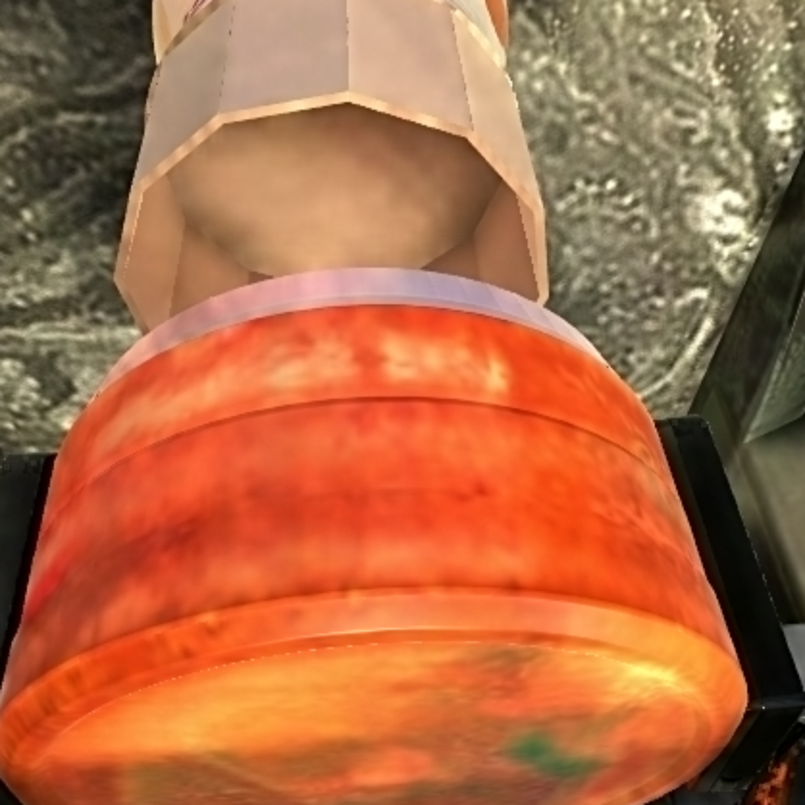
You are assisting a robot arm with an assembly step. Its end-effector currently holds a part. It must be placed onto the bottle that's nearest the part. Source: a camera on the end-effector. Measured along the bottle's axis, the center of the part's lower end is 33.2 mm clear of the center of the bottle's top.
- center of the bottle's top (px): (336, 287)
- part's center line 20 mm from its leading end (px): (368, 609)
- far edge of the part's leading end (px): (359, 585)
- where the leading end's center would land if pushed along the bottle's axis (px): (355, 284)
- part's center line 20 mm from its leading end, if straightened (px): (364, 605)
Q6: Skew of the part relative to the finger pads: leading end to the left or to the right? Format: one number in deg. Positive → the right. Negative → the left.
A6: 0.1
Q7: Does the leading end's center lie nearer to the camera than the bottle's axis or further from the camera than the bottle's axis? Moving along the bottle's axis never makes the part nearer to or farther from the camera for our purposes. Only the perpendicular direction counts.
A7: nearer
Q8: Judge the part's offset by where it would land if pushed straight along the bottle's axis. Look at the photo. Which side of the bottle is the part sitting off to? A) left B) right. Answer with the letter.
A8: B
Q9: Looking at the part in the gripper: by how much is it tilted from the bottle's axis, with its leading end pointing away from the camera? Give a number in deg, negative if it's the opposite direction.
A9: -2.9
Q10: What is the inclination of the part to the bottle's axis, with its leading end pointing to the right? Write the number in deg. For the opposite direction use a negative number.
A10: -1.4
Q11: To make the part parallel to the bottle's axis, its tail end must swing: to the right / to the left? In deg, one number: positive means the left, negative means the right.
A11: 1.4
